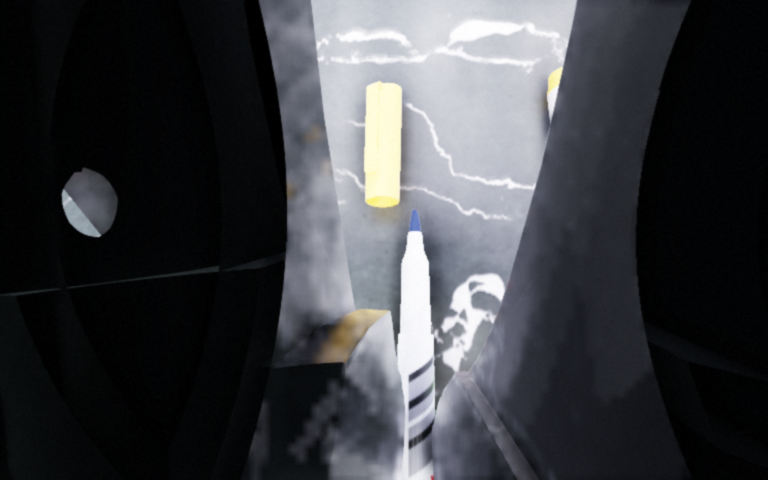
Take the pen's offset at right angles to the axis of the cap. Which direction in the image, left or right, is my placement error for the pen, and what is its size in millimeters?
Right, 10 mm
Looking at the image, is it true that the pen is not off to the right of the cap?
No
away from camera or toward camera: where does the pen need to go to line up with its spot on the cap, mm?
away from camera, 2 mm
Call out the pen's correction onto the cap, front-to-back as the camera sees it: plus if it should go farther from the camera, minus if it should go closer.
+2 mm
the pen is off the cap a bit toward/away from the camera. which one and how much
toward, 2 mm
